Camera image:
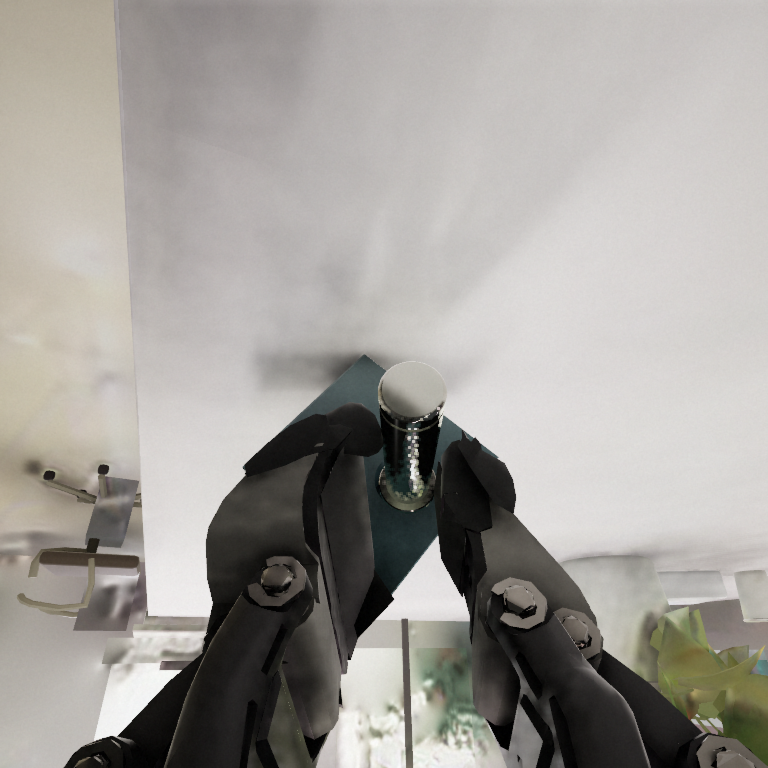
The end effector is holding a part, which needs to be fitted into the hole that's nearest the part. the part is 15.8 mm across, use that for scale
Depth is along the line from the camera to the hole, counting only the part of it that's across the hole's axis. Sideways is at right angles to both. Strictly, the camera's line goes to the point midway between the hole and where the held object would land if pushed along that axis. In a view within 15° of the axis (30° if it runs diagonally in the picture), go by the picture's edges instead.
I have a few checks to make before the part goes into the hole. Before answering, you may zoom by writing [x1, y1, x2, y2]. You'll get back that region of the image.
[270, 360, 490, 580]
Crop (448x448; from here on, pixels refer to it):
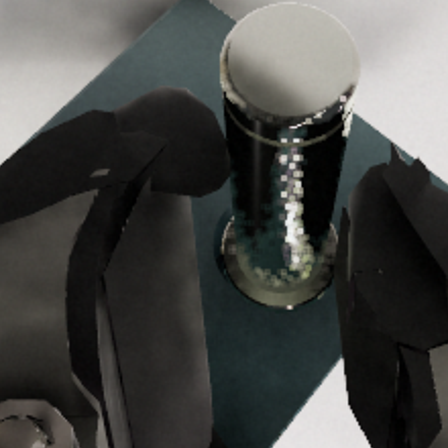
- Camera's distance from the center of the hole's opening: 15.4 cm
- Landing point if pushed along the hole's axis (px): [267, 289]
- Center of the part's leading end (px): [280, 255]
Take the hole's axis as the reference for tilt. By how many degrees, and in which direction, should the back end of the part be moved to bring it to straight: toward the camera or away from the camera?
3°, away from the camera
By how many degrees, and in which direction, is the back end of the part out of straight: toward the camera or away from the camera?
3°, toward the camera
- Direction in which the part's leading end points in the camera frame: [0.03, 0.47, 0.88]
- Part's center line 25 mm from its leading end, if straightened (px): [304, 188]
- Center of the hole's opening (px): [271, 245]
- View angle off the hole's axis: 19°
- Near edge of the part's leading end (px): [261, 310]
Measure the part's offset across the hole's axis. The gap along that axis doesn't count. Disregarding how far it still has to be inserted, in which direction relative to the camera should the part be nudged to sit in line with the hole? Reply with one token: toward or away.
away
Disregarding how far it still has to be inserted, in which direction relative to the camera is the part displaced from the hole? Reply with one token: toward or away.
toward
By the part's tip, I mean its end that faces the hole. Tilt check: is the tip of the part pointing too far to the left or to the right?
right
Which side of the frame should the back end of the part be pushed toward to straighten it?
Right
